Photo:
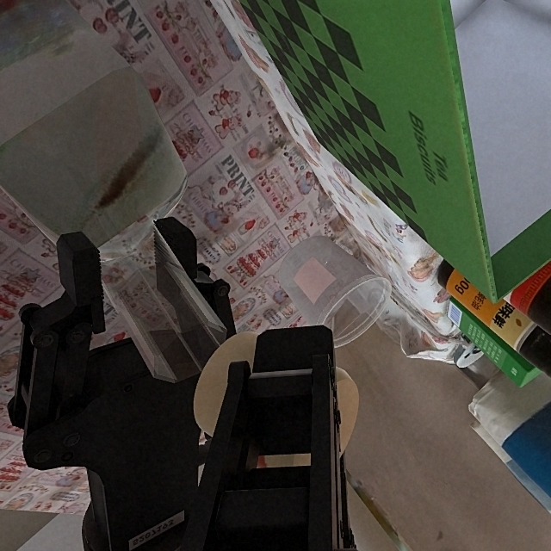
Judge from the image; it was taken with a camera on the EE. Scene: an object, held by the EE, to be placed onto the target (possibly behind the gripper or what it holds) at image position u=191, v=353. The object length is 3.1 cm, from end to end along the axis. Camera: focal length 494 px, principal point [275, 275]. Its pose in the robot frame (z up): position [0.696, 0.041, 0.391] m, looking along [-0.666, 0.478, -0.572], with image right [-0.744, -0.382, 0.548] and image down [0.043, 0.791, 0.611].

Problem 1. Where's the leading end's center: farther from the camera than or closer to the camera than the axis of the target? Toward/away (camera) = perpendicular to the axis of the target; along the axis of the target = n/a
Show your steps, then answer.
Leading end at [234, 382], target at [191, 353]
Gap along the axis ≈ 15.3 mm
Pushed straight on, it lands at [208, 344]
Its miss has a component of 2.4 px farther from the camera
Scale that way ≈ 1.9 px/mm
Offset = 2.4 / 1.9 = 1.3 mm
So: farther
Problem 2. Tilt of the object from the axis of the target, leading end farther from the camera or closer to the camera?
farther
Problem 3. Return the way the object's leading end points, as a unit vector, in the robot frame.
[0.18, 0.36, -0.92]
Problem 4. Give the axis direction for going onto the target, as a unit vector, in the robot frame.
[0.00, 0.00, -1.00]
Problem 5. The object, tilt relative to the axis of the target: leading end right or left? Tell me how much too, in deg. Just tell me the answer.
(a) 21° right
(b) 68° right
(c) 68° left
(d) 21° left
d
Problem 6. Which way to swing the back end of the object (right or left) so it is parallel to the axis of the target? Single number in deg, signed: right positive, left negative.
-21
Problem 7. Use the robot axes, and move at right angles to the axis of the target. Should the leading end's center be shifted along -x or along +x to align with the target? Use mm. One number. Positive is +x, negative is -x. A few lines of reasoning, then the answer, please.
Move right ≈ -5.4 mm, along [-0.77, -0.64, 0.00]
Move farther from the camera ≈ -1.2 mm, along [-0.64, 0.77, 0.00]
x: -5.4 × -0.77 + -1.2 × -0.64 = 4.9 mm
So: 4.9
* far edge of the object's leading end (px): [253, 406]
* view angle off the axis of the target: 56°
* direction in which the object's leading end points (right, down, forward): [-0.77, -0.27, 0.58]
